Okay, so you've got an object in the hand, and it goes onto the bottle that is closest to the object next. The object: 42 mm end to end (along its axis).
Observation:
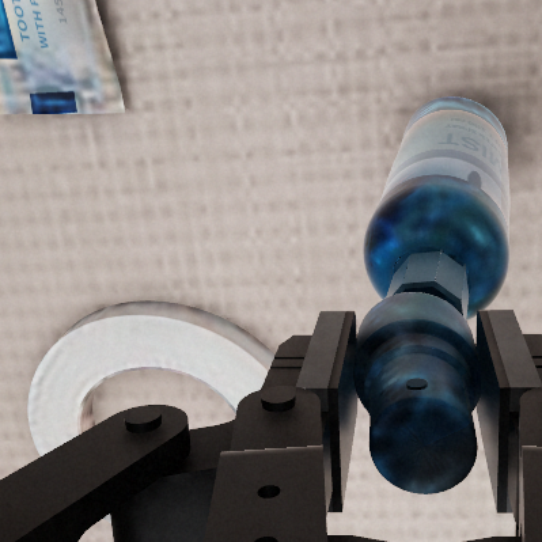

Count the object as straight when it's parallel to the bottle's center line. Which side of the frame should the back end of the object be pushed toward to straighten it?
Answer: Left
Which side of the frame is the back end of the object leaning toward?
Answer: Right
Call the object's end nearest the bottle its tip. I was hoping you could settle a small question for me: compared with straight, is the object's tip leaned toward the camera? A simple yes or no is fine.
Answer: No
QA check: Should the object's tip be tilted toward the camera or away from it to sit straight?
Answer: The tip should be tilted 9° toward the camera.
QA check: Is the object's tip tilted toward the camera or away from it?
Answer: The tip is tilted 9° away from the camera.
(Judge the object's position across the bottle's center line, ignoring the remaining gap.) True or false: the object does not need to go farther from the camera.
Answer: False
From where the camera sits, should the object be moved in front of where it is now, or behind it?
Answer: behind
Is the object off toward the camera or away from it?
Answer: toward
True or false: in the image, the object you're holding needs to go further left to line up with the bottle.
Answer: False
